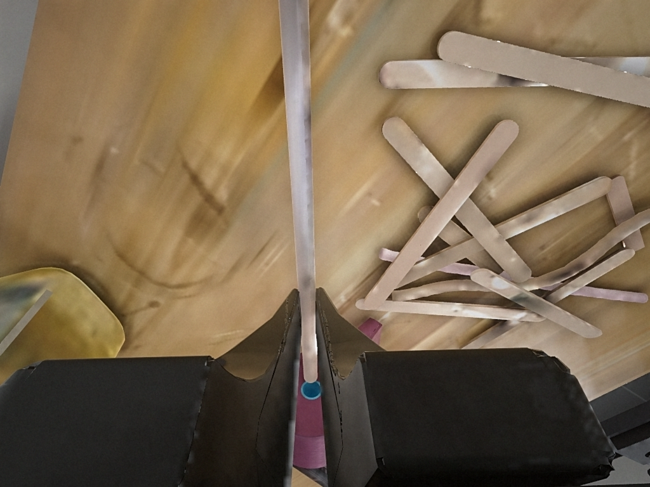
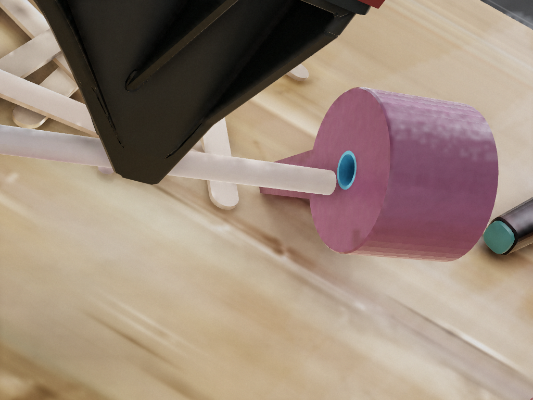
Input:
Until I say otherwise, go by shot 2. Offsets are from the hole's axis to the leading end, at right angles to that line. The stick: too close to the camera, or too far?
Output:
Too far
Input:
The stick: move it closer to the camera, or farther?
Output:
Closer
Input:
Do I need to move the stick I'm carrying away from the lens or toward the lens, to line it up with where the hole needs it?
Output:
I need to move it toward the lens.
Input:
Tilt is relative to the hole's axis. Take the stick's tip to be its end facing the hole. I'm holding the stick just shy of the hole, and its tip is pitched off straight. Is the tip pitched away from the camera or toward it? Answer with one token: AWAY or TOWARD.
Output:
AWAY
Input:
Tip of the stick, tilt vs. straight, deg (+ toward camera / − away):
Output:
-2°
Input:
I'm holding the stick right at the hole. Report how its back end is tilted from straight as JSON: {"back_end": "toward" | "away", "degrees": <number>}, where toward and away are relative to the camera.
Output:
{"back_end": "toward", "degrees": 2}
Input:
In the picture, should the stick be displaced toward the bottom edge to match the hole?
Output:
No
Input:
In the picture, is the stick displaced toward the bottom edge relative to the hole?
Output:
Yes
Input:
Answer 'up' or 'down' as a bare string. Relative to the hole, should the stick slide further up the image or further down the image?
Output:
up
